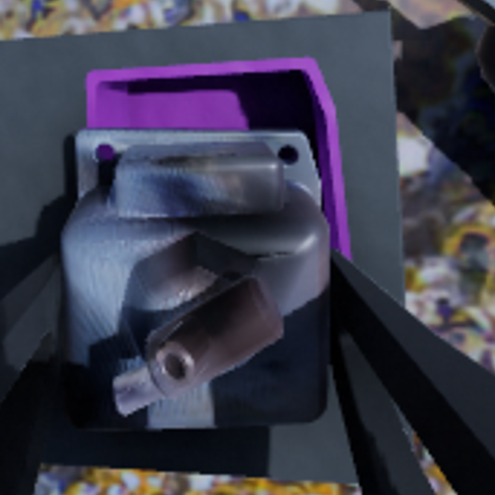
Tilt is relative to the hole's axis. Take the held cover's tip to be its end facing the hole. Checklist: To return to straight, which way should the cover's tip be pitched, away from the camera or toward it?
The tip should be pitched 2° toward the camera.
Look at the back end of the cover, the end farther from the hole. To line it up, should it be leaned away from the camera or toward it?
Away
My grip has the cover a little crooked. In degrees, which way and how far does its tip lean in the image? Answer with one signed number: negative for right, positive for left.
8°
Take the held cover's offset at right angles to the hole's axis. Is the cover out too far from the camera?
Yes
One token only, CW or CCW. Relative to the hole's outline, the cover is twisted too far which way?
CW
